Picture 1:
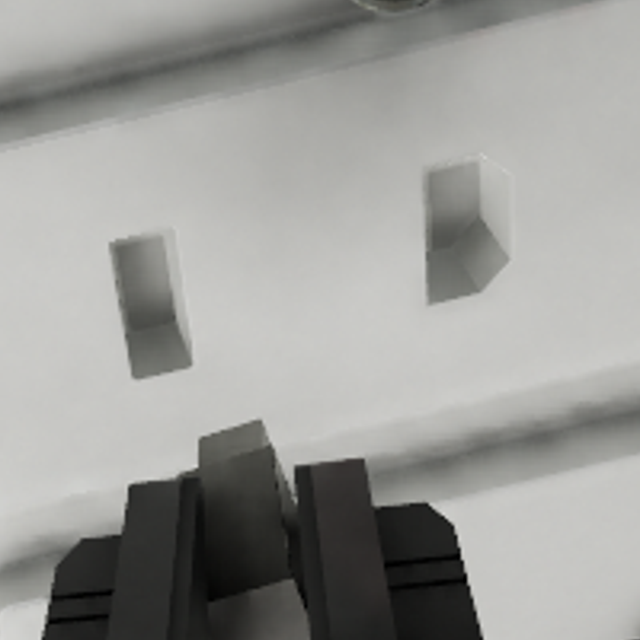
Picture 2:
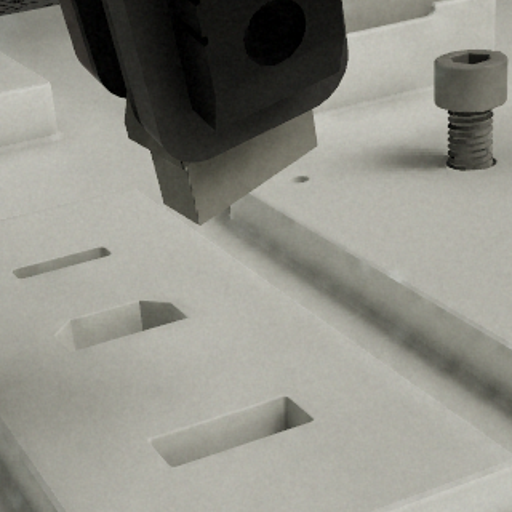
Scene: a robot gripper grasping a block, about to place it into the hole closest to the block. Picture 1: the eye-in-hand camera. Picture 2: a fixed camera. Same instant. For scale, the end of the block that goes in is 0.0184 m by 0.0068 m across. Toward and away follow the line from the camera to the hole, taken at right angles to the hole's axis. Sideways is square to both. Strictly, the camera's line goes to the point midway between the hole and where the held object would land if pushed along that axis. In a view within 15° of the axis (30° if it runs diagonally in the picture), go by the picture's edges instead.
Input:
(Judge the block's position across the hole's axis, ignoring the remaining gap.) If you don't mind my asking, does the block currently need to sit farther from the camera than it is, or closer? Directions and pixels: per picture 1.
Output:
closer
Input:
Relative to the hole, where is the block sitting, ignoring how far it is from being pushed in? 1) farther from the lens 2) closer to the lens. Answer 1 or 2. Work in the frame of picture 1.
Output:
1
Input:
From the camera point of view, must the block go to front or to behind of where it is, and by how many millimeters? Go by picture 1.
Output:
To front, 6.8 mm
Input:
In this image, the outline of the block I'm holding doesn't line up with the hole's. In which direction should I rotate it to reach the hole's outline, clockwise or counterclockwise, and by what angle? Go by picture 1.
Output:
Clockwise, 12°.
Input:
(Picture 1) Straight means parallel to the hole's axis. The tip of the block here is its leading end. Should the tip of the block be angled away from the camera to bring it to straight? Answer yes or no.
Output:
no
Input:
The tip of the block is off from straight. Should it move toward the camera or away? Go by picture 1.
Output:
toward
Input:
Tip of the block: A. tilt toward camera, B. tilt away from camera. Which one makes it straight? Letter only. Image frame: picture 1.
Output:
A
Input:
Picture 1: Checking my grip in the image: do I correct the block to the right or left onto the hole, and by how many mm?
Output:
Left, 2.8 mm
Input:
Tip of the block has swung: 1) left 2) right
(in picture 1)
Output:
2
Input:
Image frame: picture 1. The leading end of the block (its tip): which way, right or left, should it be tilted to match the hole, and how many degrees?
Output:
Left, 10°
